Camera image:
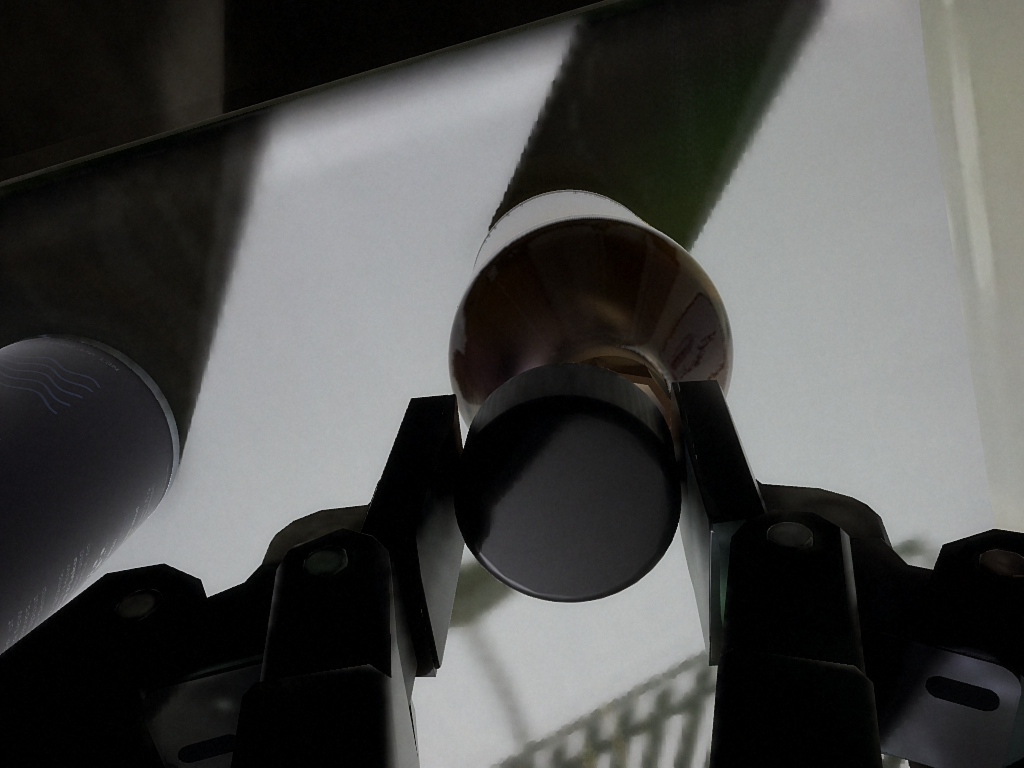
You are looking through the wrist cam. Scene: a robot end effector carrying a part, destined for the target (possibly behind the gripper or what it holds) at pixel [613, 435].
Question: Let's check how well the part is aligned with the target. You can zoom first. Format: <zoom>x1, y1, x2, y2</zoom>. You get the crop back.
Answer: <zoom>370, 170, 800, 600</zoom>
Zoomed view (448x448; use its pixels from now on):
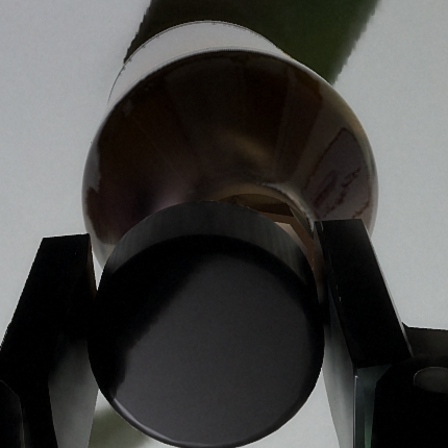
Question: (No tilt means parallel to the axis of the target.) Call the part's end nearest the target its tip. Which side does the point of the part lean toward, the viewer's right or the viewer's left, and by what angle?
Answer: The viewer's right, 4.3°
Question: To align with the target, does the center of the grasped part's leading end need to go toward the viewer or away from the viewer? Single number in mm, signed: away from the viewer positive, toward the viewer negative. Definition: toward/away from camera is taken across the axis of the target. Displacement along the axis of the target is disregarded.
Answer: 9.0
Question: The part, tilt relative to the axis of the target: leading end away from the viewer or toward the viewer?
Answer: Toward
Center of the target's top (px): (254, 276)
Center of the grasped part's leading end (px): (206, 304)
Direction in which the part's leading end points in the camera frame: [0.08, -0.31, 0.95]
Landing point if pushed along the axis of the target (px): (197, 239)
